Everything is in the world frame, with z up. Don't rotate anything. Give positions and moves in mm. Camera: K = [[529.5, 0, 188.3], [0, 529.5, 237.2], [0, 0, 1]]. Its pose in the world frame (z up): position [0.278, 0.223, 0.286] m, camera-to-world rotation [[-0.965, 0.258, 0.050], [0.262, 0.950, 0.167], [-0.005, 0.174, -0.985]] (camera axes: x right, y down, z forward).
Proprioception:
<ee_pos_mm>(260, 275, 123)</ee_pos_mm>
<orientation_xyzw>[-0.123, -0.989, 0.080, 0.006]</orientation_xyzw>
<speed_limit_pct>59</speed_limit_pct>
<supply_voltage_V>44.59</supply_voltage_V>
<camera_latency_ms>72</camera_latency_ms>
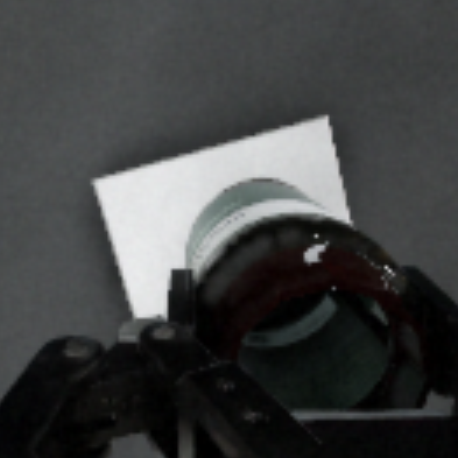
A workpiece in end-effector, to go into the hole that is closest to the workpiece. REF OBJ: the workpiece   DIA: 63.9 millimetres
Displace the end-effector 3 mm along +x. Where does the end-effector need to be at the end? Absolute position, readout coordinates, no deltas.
(263, 275, 123)
